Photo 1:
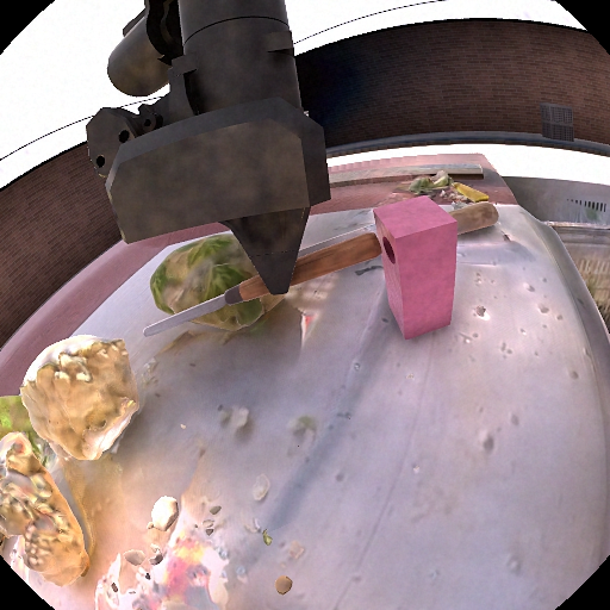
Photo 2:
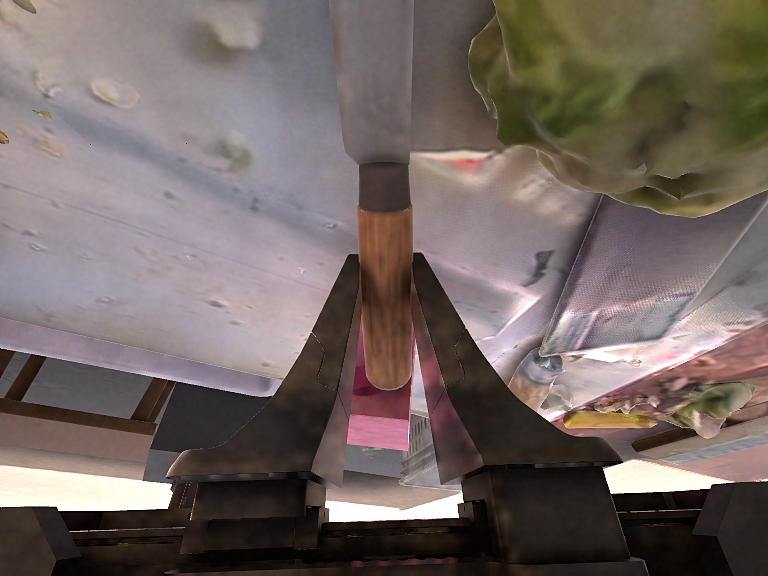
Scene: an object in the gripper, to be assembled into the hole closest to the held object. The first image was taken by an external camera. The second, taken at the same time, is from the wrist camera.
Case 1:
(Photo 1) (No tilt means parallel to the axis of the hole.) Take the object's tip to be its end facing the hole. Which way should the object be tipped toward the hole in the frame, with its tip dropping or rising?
dropping
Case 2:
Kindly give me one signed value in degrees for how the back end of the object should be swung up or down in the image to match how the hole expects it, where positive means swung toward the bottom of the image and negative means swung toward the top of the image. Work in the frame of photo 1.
-2°
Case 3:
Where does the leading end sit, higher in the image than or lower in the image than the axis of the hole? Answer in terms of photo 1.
higher
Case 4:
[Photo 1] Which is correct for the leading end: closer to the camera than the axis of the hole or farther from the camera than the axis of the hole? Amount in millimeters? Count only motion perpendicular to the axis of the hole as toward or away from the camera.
farther, 10.0 mm
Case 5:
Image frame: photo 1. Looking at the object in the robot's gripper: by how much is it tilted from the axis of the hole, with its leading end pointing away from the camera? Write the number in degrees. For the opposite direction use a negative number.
-2
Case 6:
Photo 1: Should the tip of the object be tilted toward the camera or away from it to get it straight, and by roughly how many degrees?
Away from the camera, 2°
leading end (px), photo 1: (379, 242)
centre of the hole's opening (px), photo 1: (388, 250)
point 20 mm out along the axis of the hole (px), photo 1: (357, 259)
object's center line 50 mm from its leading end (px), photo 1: (306, 268)
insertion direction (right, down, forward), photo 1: [0.95, -0.30, -0.14]
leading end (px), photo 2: (388, 378)
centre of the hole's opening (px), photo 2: (364, 380)
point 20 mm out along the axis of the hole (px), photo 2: (361, 358)
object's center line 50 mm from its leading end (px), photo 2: (386, 308)
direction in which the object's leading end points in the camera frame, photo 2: [0.02, 0.72, 0.70]
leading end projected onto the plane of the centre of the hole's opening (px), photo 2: (388, 381)
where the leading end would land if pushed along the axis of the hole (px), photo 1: (382, 241)
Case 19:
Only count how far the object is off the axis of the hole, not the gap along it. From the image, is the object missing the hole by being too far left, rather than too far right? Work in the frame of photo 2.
No
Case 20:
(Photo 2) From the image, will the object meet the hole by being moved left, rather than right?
Yes
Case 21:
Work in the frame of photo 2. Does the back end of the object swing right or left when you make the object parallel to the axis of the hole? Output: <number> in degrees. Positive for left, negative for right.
1
